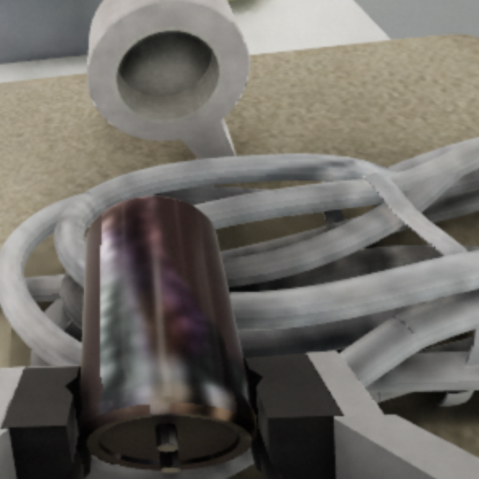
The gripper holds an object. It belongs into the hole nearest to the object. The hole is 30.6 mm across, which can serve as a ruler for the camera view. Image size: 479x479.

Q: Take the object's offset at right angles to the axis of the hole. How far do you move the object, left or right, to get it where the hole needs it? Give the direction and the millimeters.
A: 9.2 mm right

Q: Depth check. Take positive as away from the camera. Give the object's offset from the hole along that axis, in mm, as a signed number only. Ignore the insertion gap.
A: +2.5

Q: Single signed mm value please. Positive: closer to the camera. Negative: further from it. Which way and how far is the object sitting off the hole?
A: -2.5

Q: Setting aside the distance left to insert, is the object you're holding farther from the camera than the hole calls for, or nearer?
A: Farther
